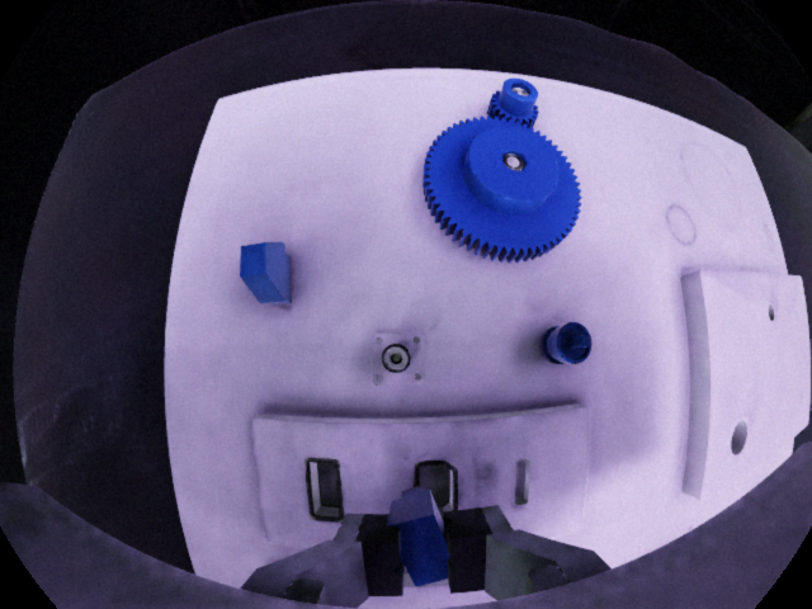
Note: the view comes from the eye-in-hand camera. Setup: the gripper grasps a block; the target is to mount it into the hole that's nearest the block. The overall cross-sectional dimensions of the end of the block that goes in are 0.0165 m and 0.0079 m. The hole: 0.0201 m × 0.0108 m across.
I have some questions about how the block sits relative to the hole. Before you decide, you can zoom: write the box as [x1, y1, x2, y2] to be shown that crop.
[320, 400, 490, 570]
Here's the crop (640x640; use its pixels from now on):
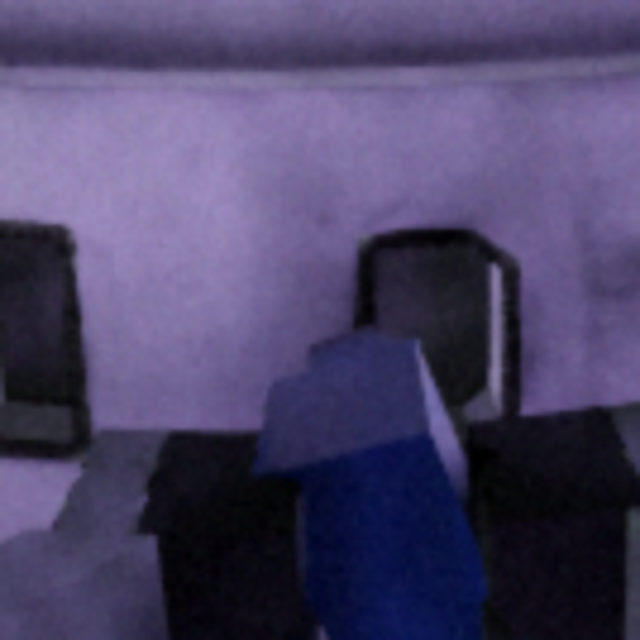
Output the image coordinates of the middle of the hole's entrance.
[438, 351]
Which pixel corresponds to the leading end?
[382, 410]
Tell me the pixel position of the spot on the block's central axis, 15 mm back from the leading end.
[386, 496]
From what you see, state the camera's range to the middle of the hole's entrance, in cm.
10.9 cm
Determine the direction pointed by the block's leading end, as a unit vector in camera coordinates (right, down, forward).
[0.03, 0.17, 0.98]
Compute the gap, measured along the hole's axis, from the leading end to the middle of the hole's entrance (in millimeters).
2.7
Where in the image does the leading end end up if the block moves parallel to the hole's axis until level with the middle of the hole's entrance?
[381, 397]
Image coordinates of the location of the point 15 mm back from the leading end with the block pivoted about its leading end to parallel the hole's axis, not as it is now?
[387, 495]
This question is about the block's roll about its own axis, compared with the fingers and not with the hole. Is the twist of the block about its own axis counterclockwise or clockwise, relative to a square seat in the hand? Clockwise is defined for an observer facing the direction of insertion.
Counterclockwise
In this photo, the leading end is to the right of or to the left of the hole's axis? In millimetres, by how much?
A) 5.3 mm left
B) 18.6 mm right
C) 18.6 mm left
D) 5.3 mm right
A
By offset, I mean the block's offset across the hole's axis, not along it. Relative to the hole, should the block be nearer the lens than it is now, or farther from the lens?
Nearer
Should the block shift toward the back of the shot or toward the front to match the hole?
Toward the front
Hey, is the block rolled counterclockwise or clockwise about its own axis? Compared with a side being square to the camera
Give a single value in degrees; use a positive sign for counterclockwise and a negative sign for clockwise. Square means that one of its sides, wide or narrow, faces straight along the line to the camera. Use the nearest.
17
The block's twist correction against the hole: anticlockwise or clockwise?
The twist correction is clockwise.
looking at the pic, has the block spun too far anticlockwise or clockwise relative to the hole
anticlockwise
